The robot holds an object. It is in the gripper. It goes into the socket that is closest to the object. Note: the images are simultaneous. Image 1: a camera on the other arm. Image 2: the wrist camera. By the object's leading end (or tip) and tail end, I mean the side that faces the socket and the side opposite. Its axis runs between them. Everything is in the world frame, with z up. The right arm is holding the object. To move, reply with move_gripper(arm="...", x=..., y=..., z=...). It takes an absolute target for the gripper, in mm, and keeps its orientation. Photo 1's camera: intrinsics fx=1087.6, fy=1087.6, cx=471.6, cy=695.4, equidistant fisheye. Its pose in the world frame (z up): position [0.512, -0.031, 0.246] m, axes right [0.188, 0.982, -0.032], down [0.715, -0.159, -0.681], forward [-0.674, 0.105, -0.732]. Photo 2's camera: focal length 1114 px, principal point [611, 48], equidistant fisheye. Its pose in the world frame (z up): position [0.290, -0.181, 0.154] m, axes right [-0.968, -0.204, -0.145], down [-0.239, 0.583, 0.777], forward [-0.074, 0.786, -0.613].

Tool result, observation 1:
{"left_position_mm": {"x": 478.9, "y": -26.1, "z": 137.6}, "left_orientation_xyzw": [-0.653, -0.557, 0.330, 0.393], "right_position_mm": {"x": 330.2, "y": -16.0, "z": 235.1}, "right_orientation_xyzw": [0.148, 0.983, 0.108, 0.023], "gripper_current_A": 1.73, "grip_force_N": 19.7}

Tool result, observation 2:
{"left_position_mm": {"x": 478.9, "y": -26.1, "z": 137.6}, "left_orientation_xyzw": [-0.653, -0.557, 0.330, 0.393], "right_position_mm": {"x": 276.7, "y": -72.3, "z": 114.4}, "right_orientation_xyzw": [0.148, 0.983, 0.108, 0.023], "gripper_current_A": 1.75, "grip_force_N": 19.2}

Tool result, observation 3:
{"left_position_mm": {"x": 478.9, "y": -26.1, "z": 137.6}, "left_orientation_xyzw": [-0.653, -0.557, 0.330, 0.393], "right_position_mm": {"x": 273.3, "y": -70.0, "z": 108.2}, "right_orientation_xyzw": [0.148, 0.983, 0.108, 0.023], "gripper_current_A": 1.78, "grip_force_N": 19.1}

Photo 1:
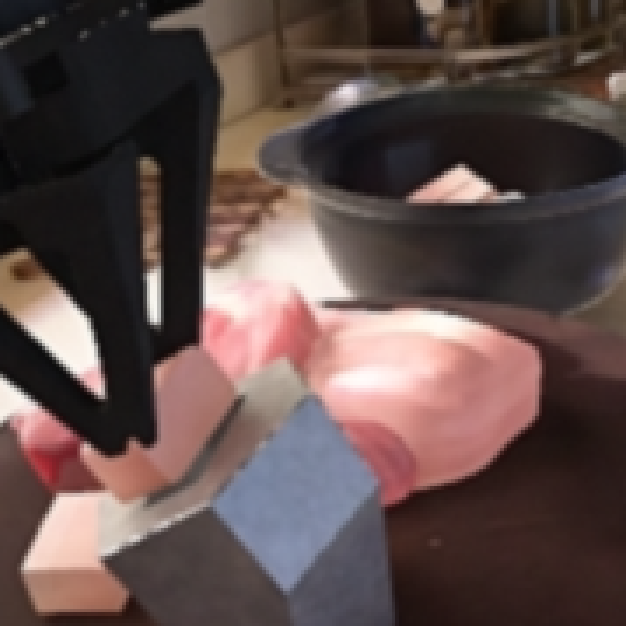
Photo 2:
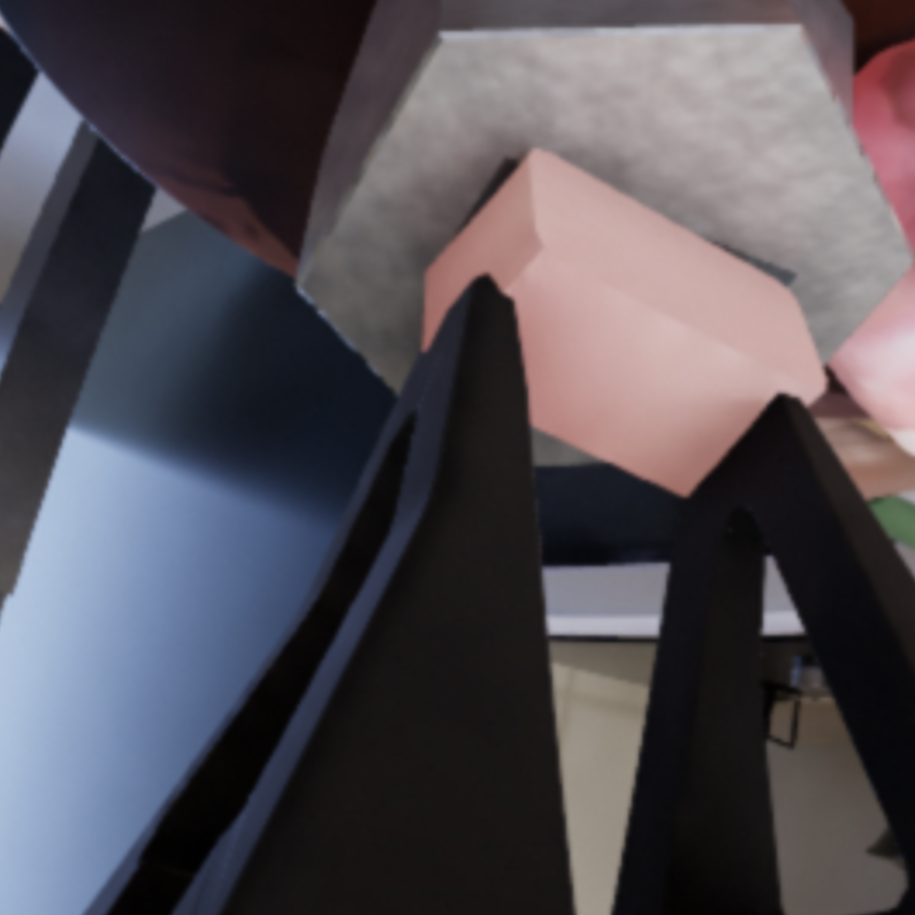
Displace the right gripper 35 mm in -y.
move_gripper(arm="right", x=273.3, y=-105.0, z=108.2)

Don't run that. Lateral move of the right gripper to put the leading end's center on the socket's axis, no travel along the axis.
move_gripper(arm="right", x=272.5, y=-67.8, z=109.2)

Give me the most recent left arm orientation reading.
[-0.653, -0.557, 0.330, 0.393]
